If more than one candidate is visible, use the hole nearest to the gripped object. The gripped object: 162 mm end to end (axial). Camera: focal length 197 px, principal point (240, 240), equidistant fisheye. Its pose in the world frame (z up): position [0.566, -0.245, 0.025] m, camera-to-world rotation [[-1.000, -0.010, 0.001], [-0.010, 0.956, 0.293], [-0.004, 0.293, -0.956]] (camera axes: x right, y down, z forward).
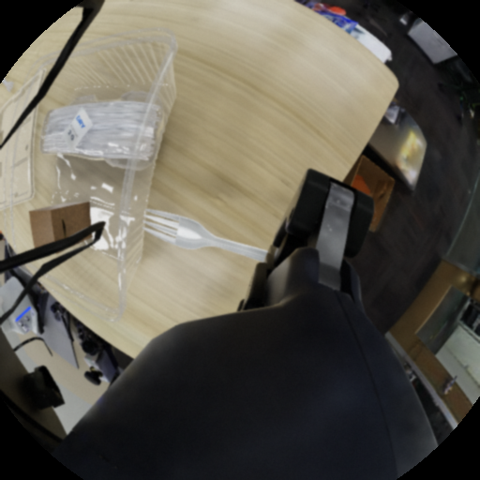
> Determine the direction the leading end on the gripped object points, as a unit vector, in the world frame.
[0.96, -0.28, -0.09]
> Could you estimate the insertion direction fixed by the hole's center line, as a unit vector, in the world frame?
[1.00, -0.05, 0.00]
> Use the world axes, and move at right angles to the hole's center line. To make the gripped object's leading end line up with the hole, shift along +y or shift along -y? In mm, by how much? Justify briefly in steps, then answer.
Move toward the bottom of the picture ≈ 14.5 mm, along [0.05, 0.97, 0.25]
Move to the far side ≈ 10.1 mm, along [0.01, 0.25, -0.97]
y: 14.5 × 0.97 + 10.1 × 0.25 = 16.6 mm
=> 16.6 mm +y
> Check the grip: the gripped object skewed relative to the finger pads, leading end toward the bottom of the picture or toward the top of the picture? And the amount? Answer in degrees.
1° down
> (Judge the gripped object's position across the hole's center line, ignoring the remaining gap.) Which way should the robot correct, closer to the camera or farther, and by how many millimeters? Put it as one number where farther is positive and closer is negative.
+10.1 mm
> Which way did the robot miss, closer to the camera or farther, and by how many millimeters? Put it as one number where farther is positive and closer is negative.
-10.1 mm
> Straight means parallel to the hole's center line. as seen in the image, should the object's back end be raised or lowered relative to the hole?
it should be raised.
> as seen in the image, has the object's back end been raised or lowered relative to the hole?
it's been lowered.
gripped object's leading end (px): (143, 218)
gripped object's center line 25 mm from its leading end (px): (166, 226)
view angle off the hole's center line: 40°
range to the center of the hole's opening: 27.2 cm
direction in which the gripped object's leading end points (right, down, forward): [-0.95, -0.31, 0.00]
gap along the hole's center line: 123.8 mm
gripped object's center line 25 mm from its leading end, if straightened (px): (168, 219)
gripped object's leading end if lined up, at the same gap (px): (147, 234)
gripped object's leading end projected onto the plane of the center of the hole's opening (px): (59, 217)
